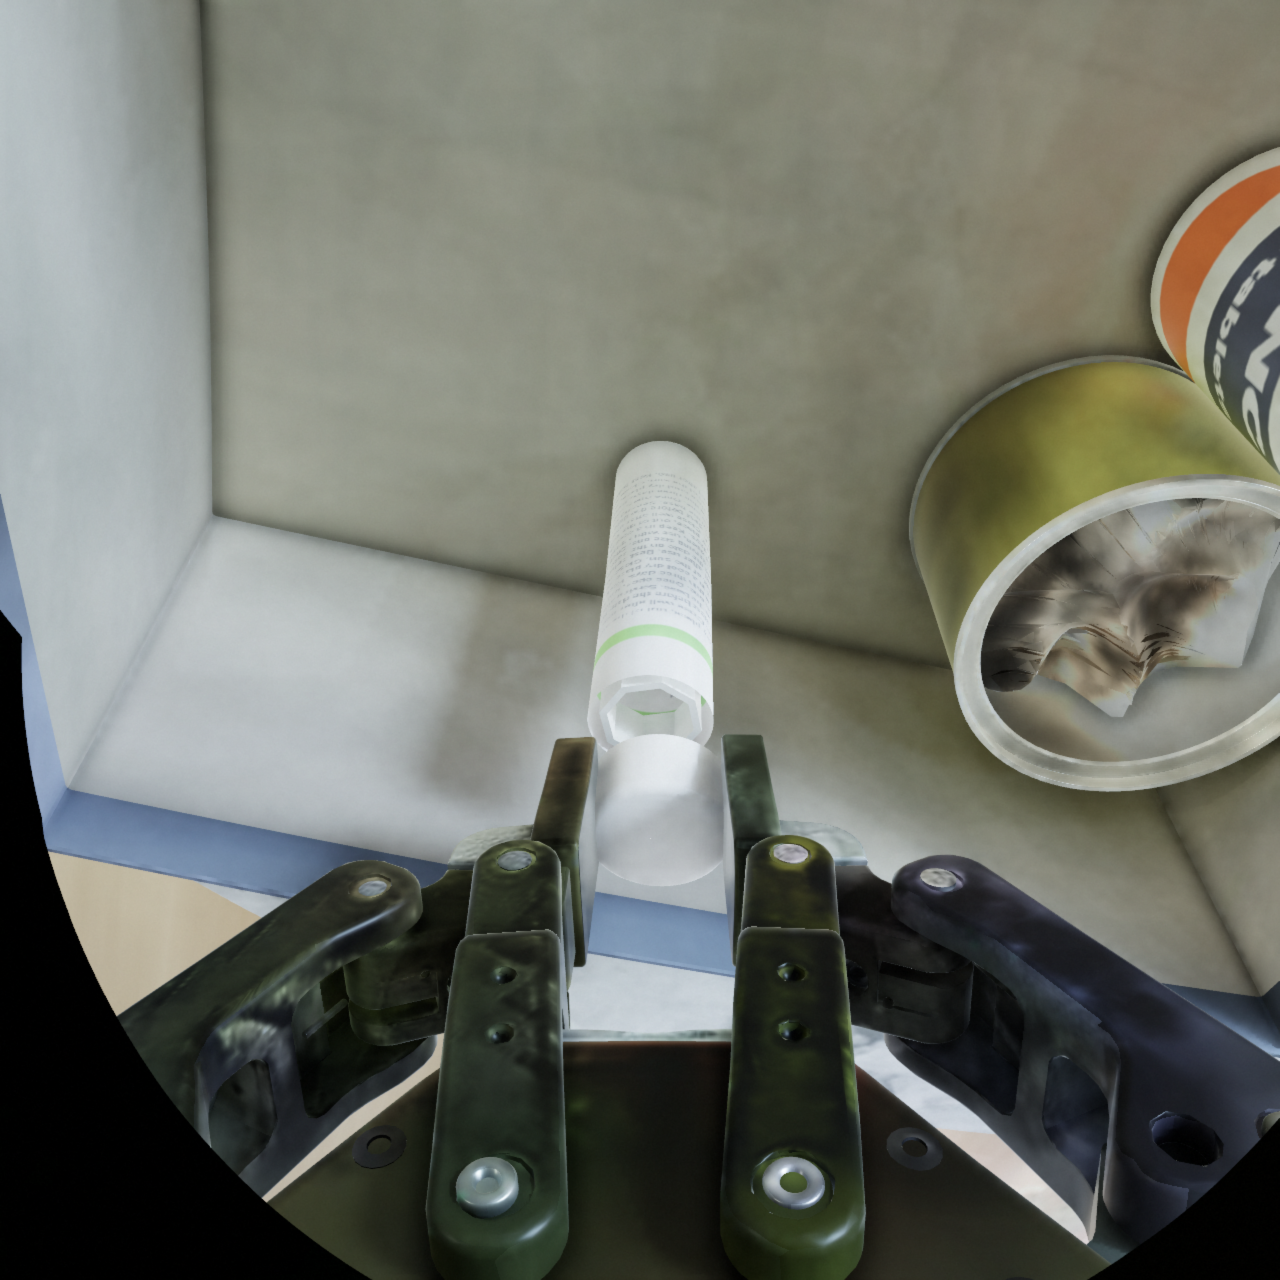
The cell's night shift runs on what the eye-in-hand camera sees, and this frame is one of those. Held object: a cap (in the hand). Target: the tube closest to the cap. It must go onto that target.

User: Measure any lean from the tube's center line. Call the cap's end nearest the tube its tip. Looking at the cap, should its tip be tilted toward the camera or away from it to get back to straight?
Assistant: toward

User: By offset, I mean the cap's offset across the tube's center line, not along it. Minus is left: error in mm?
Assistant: 2.2 mm

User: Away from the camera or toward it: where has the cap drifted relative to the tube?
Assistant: Away from it

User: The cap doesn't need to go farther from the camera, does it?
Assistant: No, it doesn't.

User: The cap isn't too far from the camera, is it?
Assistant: Yes, it is.
